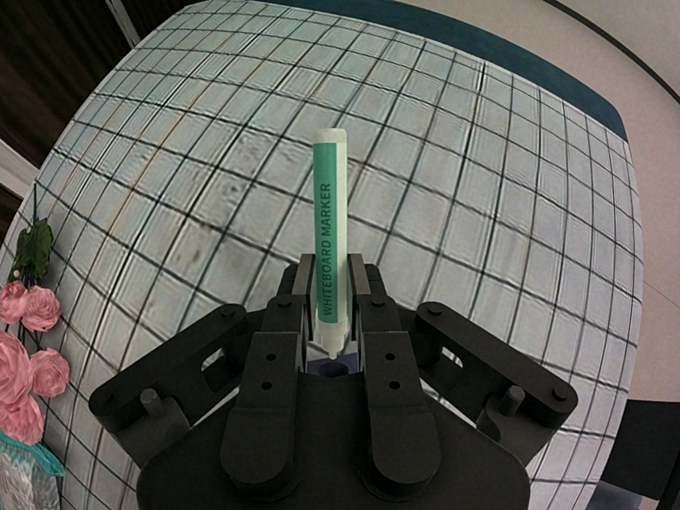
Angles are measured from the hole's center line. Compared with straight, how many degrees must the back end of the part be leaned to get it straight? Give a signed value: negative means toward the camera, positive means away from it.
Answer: +3°
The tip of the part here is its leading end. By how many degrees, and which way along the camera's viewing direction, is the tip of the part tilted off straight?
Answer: 3° away from the camera
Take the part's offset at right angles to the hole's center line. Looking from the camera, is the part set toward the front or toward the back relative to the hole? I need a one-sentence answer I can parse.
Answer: It is set toward the back.
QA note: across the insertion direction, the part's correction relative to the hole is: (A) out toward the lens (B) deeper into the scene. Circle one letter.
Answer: A
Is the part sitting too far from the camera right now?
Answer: Yes
